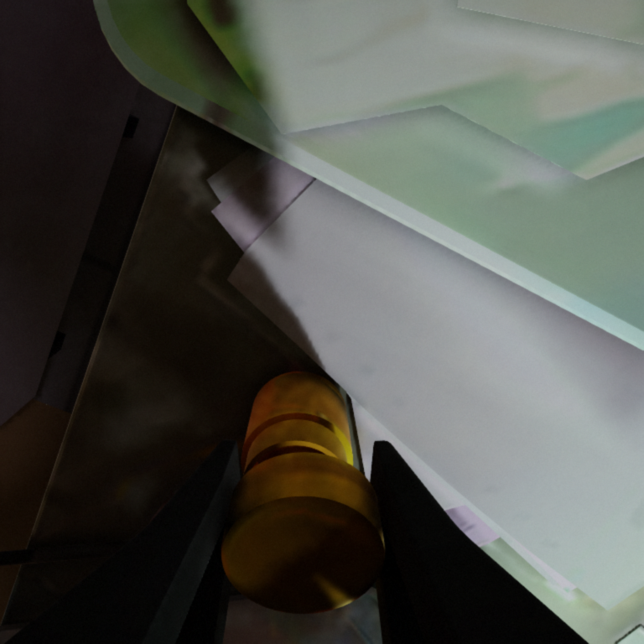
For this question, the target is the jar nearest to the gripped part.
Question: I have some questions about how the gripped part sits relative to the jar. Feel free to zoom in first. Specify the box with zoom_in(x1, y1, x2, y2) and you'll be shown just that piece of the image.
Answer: zoom_in(150, 354, 440, 644)
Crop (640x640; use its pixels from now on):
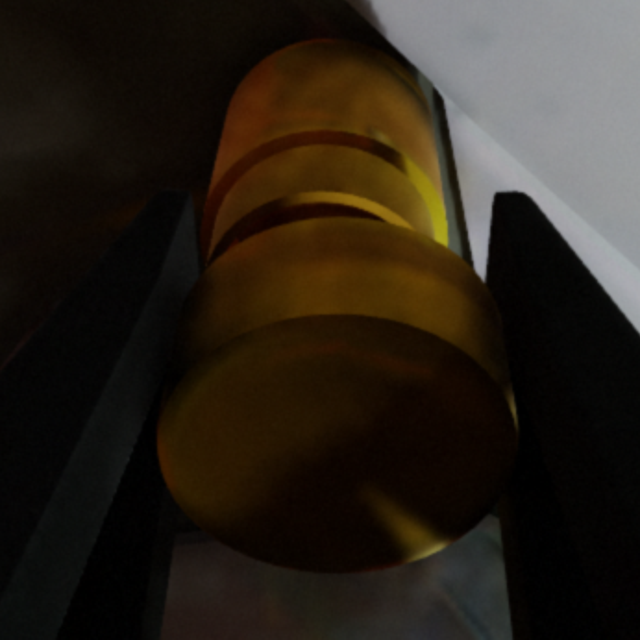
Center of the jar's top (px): [321, 297]
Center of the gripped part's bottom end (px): [340, 349]
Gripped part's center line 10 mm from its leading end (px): [338, 443]
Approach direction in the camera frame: [-0.02, -0.30, 0.95]
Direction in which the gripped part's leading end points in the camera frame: [-0.01, -0.42, 0.91]
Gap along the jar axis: 16.8 mm
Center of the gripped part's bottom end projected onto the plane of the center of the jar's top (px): [342, 240]
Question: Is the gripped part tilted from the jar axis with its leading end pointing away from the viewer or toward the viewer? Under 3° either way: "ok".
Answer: Toward
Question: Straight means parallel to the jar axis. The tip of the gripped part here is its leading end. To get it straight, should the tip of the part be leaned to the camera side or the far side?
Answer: Lean it 7° to the far side.
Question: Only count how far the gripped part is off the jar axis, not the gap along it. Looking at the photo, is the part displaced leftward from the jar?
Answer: No
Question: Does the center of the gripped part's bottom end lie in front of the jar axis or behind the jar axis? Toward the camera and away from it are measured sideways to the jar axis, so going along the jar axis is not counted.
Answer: In front
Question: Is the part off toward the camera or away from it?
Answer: toward
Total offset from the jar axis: 7.0 mm
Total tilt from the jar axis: 7°
